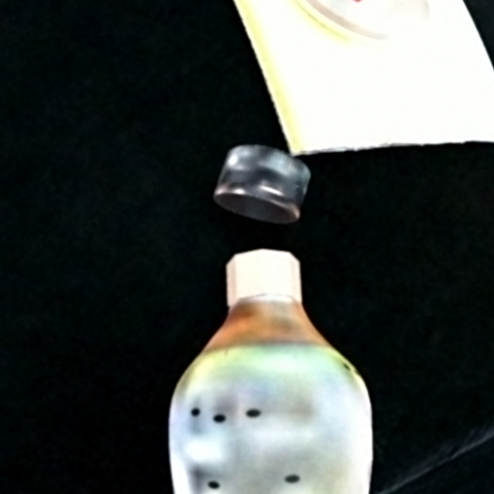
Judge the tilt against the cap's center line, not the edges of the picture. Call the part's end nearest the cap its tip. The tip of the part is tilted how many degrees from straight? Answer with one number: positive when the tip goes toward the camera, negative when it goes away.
-14°

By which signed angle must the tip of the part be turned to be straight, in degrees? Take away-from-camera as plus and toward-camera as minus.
-14°

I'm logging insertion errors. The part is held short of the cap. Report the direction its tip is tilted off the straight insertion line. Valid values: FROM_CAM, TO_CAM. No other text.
FROM_CAM

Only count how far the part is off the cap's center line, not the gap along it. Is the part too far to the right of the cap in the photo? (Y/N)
Y

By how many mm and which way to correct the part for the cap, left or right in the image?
7.8 mm left

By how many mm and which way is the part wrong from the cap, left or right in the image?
7.8 mm right

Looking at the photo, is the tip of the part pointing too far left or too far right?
It's pointing too far left.

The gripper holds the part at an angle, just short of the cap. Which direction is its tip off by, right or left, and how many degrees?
Left, 16 degrees
